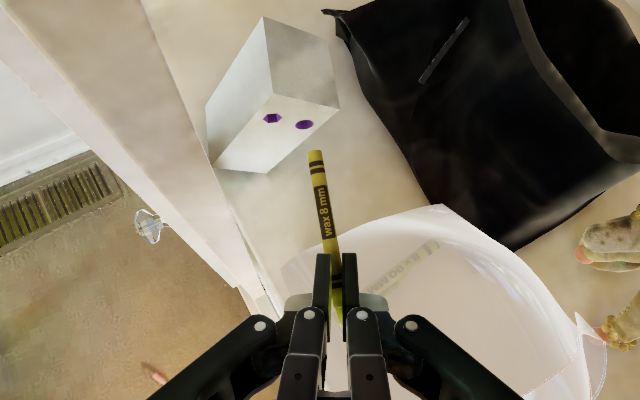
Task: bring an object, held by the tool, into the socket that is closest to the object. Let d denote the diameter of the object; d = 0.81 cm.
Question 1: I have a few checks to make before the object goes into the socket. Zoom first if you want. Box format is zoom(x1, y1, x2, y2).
zoom(250, 110, 360, 220)
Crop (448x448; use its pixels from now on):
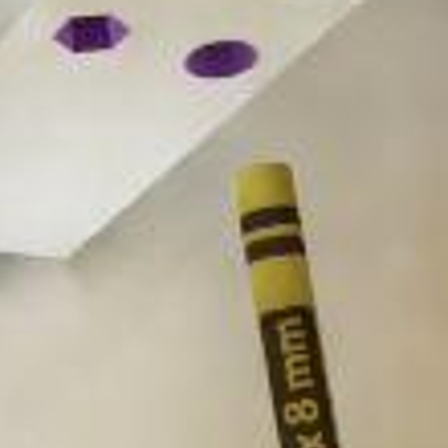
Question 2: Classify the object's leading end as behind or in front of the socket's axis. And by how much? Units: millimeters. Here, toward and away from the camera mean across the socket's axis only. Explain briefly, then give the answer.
Leading end at (261, 170), socket at (221, 60)
Gap along the axis ≈ 16.9 mm
Pushed straight in, it lands at (242, 59)
Its miss has a component of 2.4 px away from the viewer
Scale that way ≈ 3.66 px/mm
Offset = 2.4 / 3.66 = 0.7 mm
So: Behind, 0.7 mm
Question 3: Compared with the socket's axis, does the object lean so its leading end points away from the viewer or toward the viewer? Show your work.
Leading end at (261, 170)
30 mm back along its center line: (299, 390)
If it were straight, that would be at (296, 383)
The difference has a component of 10.2 px away from the viewer
At about 2.31 px/mm, that's 10.2 / 2.31 = 4.4 mm
Its rear end leans asin(4.4 / 30) = 8° that way, so its leading end points toward the viewer
So: Toward
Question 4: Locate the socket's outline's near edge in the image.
(218, 42)
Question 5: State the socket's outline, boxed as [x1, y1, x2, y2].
[186, 41, 256, 78]
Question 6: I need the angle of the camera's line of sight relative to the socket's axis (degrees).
61°
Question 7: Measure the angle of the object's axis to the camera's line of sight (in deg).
73°
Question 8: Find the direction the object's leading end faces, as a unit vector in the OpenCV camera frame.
[-0.17, -0.97, 0.17]
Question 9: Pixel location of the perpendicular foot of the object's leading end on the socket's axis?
(239, 172)
